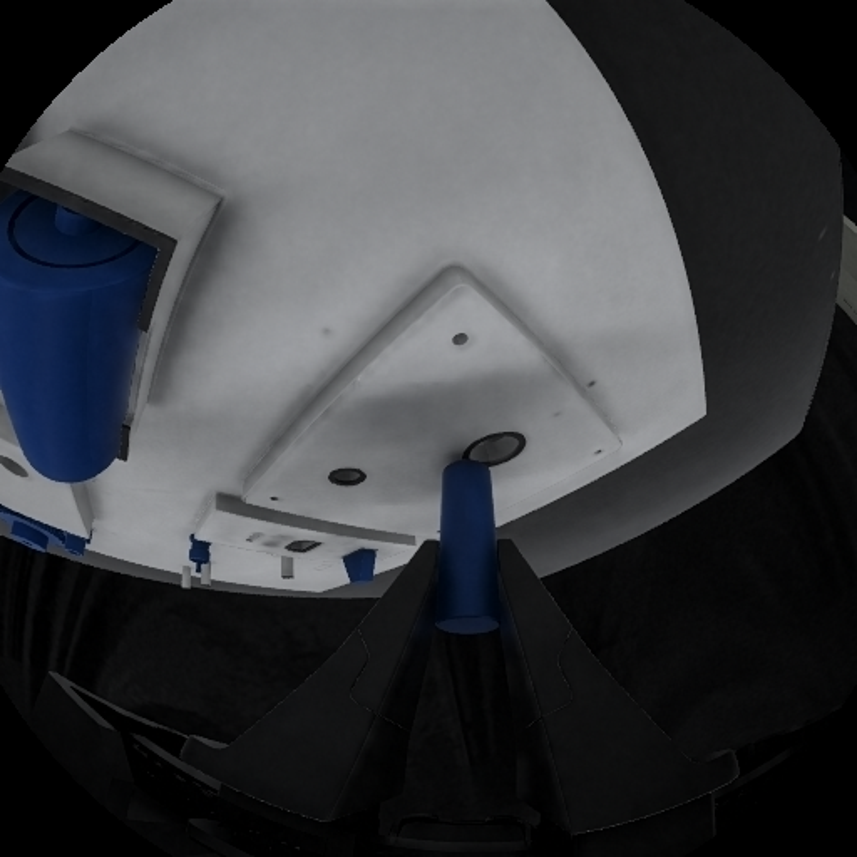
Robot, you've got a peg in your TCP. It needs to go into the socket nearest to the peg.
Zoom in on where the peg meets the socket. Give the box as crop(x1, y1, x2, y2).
crop(300, 370, 610, 680)
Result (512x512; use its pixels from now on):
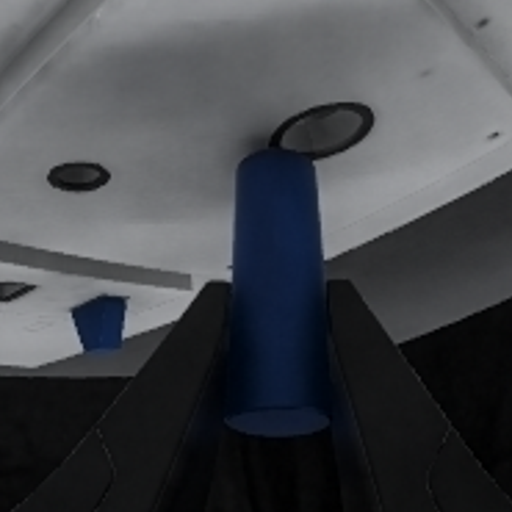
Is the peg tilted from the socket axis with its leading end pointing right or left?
Right
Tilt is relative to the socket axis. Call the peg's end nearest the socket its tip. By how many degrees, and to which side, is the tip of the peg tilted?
8° to the right
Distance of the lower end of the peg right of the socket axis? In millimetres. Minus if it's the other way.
-11.0
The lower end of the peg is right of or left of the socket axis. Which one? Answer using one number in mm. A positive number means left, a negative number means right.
11.0
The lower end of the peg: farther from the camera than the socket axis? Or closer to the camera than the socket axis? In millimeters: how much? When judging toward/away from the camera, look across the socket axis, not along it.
1.4 mm farther
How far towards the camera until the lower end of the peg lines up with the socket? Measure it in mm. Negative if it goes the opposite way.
1.4
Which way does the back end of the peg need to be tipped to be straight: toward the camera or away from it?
The back end needs to be tipped away from the camera.
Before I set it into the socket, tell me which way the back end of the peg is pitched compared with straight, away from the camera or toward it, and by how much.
Toward the camera by 17°
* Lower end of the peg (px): (275, 173)
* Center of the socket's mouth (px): (322, 133)
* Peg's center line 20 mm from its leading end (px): (277, 259)
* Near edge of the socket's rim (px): (318, 112)
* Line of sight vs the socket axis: 62°
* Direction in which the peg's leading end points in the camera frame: [0.06, -0.66, 0.75]
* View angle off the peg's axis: 49°
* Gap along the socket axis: 5.1 mm
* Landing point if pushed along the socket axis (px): (270, 151)
